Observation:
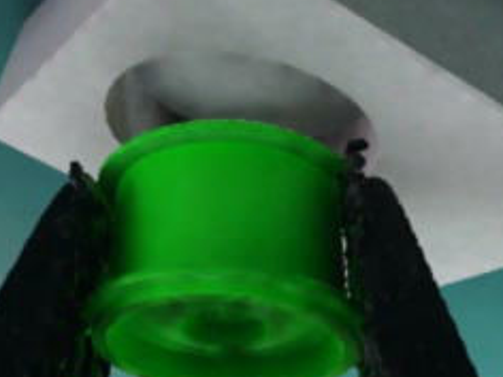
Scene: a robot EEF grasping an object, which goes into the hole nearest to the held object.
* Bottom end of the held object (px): x=227, y=184
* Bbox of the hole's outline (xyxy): [104, 51, 379, 205]
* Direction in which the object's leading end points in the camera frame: [0.07, -0.73, 0.68]
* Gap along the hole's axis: 8 mm
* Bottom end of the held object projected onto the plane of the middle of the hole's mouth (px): x=236, y=135
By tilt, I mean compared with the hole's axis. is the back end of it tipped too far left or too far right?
right
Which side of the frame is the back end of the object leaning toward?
Right
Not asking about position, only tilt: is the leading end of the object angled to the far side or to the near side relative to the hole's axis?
Far side
